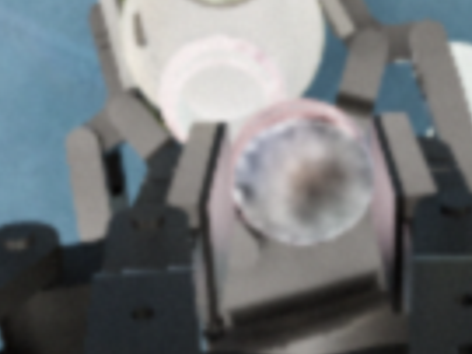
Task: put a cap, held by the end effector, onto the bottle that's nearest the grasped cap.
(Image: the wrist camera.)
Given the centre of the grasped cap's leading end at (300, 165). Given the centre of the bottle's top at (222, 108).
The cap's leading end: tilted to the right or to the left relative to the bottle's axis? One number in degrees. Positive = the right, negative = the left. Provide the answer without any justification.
1
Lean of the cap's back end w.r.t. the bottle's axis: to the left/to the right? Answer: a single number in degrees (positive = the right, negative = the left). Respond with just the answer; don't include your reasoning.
-1
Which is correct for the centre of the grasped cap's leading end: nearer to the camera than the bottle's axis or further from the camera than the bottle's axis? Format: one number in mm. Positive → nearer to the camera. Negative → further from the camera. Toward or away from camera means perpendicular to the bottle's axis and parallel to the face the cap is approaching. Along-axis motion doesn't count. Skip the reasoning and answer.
-0.2
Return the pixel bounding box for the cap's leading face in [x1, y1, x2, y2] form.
[229, 98, 371, 226]
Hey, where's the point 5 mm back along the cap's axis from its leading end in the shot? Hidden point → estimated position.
(300, 175)
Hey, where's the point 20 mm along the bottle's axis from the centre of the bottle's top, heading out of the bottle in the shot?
(216, 141)
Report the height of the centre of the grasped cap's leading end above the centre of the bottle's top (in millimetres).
30.1 mm
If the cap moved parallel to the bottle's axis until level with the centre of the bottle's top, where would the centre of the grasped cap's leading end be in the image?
(296, 113)
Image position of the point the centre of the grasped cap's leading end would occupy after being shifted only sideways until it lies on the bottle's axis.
(213, 160)
